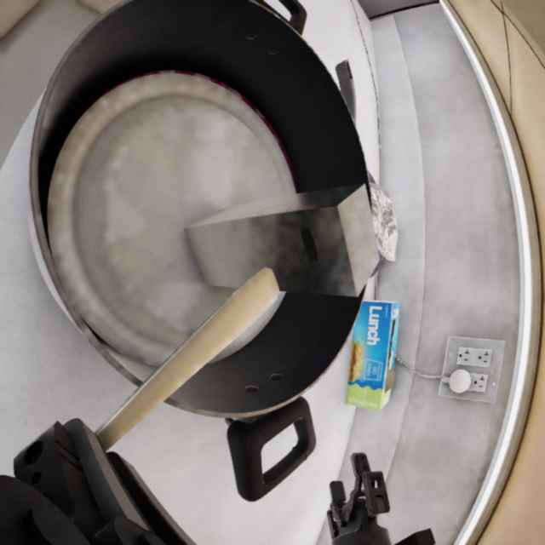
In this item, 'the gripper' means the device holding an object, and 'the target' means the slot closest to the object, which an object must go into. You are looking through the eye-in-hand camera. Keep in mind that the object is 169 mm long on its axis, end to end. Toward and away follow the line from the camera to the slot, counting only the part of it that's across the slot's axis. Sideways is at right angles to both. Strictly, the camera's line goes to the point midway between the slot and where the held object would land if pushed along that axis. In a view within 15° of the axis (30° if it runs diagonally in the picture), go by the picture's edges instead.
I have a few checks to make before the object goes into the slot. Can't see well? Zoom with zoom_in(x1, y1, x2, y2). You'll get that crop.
zoom_in(160, 160, 360, 360)
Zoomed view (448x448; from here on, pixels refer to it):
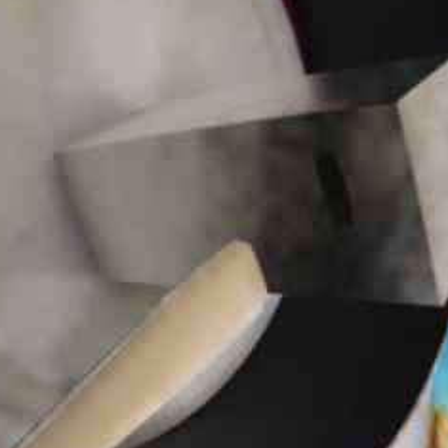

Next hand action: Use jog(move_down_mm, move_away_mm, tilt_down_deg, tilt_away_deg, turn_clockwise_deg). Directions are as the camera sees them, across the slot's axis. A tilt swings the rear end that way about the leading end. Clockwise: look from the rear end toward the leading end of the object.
jog(-0.5, -5.7, -1, 0, 0)

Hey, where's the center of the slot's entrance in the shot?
(335, 192)

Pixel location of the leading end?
(256, 269)

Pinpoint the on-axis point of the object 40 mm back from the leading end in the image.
(95, 421)

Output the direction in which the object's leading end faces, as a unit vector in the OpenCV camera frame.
[0.55, -0.50, 0.66]

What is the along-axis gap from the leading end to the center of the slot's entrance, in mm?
23.1 mm

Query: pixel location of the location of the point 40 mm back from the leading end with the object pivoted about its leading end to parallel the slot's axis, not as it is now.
(92, 418)

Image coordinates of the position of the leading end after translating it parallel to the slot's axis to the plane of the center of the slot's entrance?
(320, 209)
